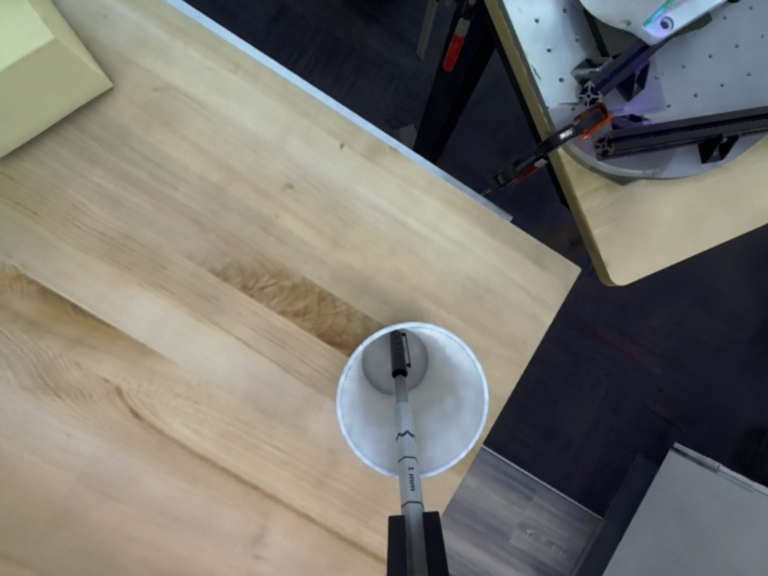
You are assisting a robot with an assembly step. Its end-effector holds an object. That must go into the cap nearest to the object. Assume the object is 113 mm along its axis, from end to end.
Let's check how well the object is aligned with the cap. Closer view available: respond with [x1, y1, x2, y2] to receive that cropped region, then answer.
[350, 330, 450, 430]
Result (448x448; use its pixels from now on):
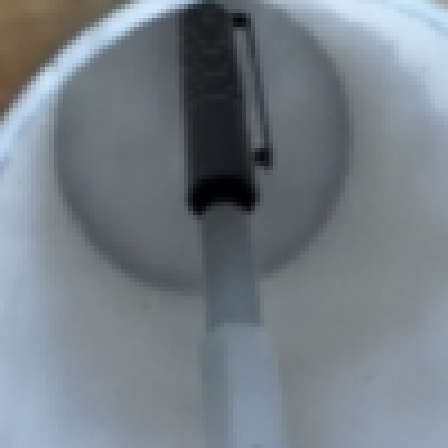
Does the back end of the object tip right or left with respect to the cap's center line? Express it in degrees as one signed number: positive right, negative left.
-0.1
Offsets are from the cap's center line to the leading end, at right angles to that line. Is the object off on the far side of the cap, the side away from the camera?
Yes
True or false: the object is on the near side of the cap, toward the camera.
False
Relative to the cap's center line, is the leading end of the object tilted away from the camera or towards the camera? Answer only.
Away
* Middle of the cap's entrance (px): x=223, y=200
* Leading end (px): x=224, y=223
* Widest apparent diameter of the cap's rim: 61 px
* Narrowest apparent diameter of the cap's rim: 43 px
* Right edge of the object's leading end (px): x=250, y=221
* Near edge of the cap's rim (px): x=220, y=178
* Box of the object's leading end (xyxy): [197, 203, 250, 244]
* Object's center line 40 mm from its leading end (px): x=243, y=424
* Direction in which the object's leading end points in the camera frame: [-0.02, -0.40, 0.91]
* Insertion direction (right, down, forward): [-0.03, -0.51, 0.86]
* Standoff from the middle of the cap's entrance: 2.6 mm
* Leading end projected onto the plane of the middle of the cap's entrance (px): x=223, y=211
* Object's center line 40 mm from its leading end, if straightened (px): x=246, y=446
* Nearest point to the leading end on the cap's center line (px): x=224, y=211
